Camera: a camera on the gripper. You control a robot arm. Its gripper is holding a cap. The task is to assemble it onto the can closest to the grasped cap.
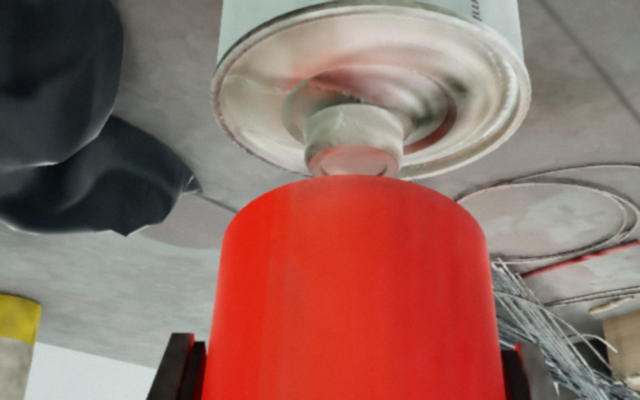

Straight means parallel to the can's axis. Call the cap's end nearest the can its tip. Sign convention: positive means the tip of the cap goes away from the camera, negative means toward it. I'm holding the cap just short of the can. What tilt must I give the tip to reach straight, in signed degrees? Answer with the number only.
-13
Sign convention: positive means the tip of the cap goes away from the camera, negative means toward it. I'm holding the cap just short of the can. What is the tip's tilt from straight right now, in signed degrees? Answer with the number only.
13
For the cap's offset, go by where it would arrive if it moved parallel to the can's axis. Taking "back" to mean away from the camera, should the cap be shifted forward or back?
forward
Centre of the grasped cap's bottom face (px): (353, 261)
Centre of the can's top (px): (353, 167)
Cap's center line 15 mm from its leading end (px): (353, 322)
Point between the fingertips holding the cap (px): (352, 385)
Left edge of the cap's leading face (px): (222, 259)
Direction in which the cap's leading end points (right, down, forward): [0.04, -0.78, 0.63]
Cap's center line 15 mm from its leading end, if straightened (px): (353, 329)
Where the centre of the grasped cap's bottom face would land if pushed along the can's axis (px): (354, 176)
